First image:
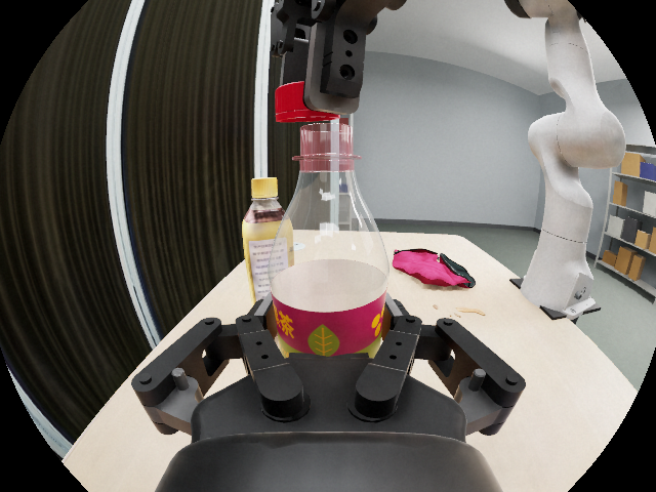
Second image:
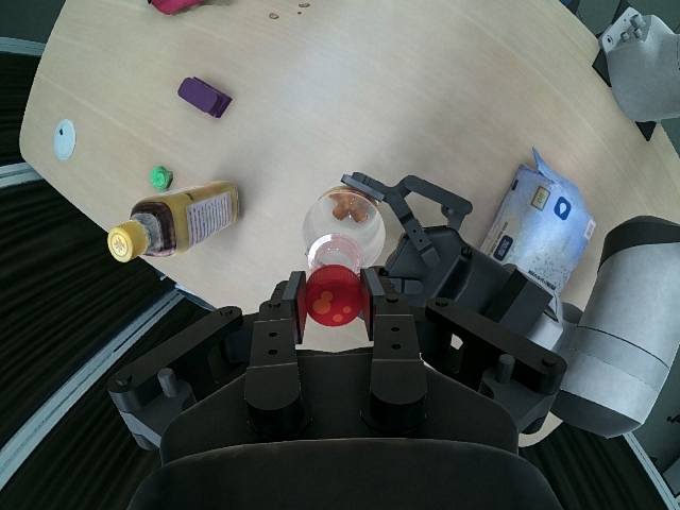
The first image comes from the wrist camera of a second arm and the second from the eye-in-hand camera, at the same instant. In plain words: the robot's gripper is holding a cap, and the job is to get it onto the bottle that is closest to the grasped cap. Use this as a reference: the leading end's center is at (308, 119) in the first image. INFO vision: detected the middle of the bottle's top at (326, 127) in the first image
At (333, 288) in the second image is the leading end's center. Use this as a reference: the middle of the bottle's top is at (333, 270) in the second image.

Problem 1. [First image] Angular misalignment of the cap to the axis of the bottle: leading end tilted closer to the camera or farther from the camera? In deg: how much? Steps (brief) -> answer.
Leading end at (308, 119)
10 mm back along its center line: (307, 98)
If it were straight, that would be at (308, 99)
The difference has a component of 0.8 px closer to the camera
At about 0.61 px/mm, that's 0.8 / 0.61 = 1.3 mm
Its tail end leans asin(1.3 / 10) = 7° that way, so its leading end points farther from the camera
So: 7° farther

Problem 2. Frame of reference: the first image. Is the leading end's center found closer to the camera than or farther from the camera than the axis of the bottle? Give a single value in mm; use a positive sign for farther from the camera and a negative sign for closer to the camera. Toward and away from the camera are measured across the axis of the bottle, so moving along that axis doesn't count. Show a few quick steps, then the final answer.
The first image: leading end at (308, 119), bottle at (326, 127)
The second image: leading end at (333, 288), bottle at (333, 270)
Let g be the gap along the axis, d the offset away from the first image's camera, and s the offset to the right in the first image
s ≈ -8.6 mm
In the first image it looks 3.9 mm out along the axis: 0.98 g - 0.18 d - 0.01 s = 3.9
In the second image it looks 2.1 mm across the axis (right is positive): -0.98 d + 0.2 s = 2.1
Solving: g = 3.2 mm, d = -3.9 mm
So: -3.9

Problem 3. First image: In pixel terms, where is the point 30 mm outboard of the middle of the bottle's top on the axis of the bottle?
(326, 71)

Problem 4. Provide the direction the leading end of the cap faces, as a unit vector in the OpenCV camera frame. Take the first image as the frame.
[0.02, 0.90, 0.44]

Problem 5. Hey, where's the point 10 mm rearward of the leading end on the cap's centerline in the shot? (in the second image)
(333, 298)

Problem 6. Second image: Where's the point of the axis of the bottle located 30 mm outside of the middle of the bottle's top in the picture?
(327, 295)

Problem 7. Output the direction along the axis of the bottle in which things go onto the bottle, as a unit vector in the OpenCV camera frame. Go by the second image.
[0.06, -0.32, 0.94]

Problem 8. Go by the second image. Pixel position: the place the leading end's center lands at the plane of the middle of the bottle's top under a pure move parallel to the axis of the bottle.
(333, 286)

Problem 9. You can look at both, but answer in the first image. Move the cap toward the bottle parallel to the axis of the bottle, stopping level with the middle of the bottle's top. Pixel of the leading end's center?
(308, 126)
